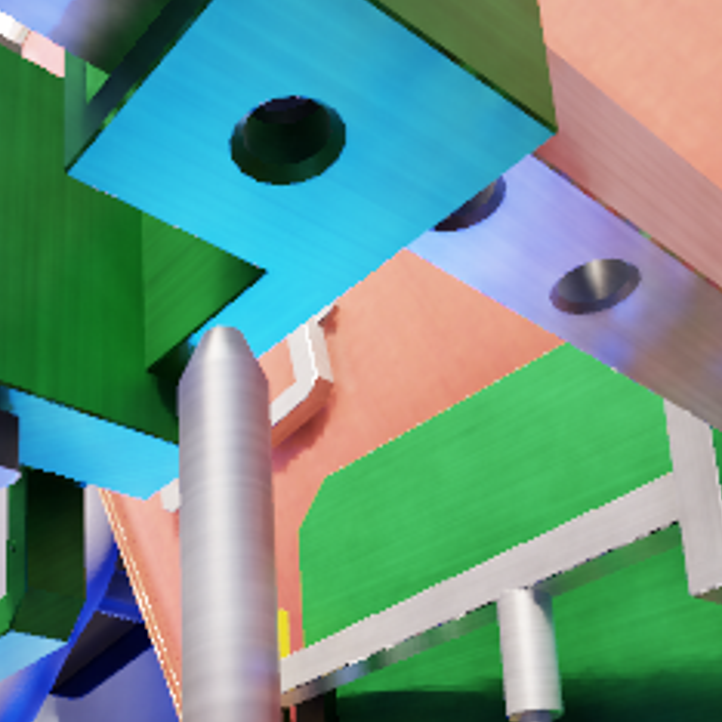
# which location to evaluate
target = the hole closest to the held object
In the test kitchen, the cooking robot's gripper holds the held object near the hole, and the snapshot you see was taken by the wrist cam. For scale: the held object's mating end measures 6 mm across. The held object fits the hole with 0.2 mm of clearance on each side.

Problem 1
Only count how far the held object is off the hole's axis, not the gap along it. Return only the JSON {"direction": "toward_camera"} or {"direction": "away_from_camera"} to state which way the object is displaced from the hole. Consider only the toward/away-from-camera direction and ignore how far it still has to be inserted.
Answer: {"direction": "toward_camera"}
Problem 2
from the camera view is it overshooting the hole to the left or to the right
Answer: to the left
